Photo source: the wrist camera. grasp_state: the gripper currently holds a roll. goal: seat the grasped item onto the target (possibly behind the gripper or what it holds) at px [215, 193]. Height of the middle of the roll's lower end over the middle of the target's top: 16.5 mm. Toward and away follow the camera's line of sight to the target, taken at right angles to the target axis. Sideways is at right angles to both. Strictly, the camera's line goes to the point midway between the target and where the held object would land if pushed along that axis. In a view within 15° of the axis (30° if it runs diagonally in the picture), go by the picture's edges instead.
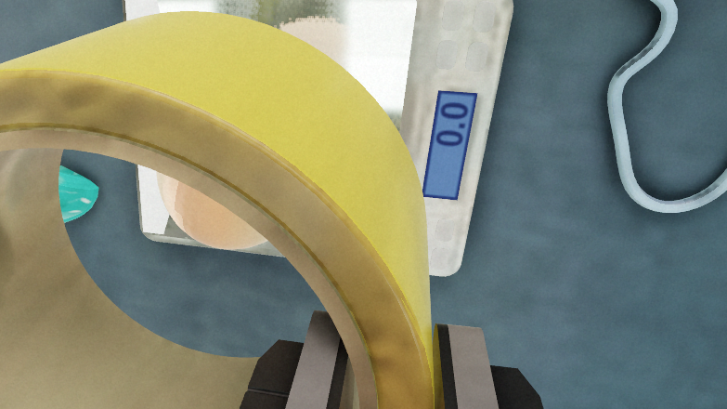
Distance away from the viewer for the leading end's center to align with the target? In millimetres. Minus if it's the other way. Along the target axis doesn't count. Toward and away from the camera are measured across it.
2.6
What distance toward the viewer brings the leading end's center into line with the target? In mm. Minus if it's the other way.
-2.6
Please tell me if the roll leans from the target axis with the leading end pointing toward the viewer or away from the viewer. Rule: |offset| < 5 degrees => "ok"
ok
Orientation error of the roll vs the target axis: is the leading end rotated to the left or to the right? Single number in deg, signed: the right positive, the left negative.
1
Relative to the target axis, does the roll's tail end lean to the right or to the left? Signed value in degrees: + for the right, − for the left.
-1
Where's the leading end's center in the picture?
x=211, y=224
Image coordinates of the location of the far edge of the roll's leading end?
x=129, y=350
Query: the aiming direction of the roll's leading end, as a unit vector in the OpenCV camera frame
[0.19, -0.38, 0.90]
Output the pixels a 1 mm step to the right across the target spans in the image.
3.7
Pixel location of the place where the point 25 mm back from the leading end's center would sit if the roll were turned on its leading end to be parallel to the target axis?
x=173, y=287
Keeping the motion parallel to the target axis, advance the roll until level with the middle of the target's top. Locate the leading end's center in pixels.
x=231, y=193
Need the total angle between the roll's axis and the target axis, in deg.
1
